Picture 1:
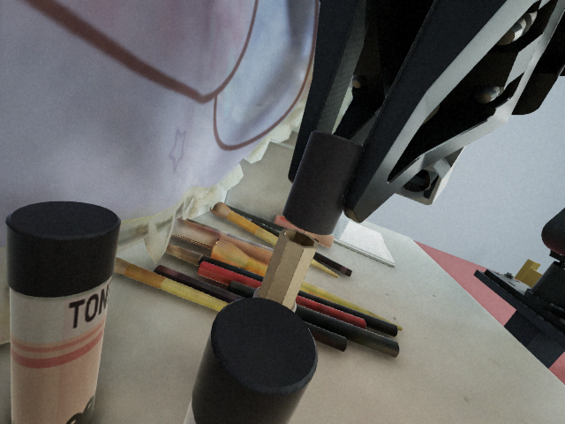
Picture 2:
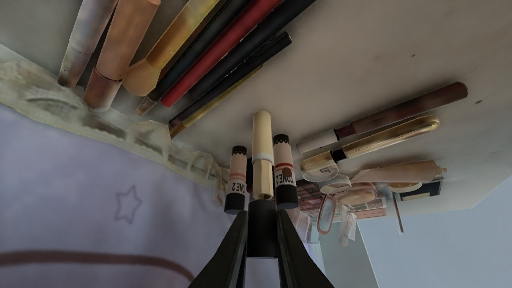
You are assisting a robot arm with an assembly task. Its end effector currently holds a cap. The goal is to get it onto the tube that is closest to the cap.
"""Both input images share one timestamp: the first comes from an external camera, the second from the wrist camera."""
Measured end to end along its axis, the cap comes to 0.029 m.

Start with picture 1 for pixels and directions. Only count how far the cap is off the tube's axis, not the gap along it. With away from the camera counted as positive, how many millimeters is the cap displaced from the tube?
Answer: 1.8 mm
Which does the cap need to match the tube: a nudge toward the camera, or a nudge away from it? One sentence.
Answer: It needs a nudge toward the camera.
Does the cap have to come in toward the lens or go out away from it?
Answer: in
